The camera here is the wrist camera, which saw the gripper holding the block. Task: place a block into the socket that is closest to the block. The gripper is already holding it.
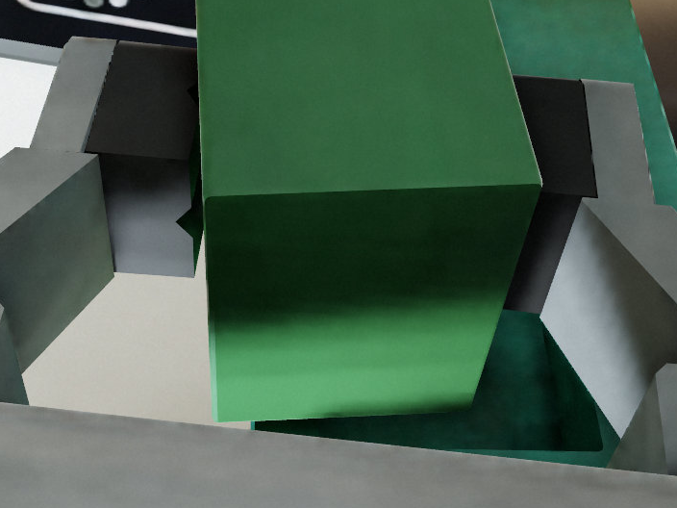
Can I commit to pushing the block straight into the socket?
No. Roll the block 4° clockwise, as seen from its tail end. Shift the block 14 mm right and 3 mm farther from the camera. Then guide it straight in.
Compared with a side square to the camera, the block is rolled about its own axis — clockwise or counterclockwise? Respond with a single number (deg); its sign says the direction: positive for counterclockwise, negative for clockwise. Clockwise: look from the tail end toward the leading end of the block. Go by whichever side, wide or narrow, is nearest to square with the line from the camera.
+10
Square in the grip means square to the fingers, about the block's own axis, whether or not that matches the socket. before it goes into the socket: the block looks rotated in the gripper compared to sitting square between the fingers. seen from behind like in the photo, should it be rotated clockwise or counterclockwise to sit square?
clockwise
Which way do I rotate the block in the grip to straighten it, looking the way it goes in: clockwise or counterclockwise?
clockwise
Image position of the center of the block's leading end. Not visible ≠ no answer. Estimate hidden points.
(323, 263)
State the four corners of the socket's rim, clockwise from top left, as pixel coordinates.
(310, 145), (541, 149), (604, 451), (318, 446)
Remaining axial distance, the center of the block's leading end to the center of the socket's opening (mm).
4 mm
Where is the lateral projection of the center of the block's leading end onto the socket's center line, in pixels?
(447, 260)
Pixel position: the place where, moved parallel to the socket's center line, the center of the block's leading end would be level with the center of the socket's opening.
(321, 285)
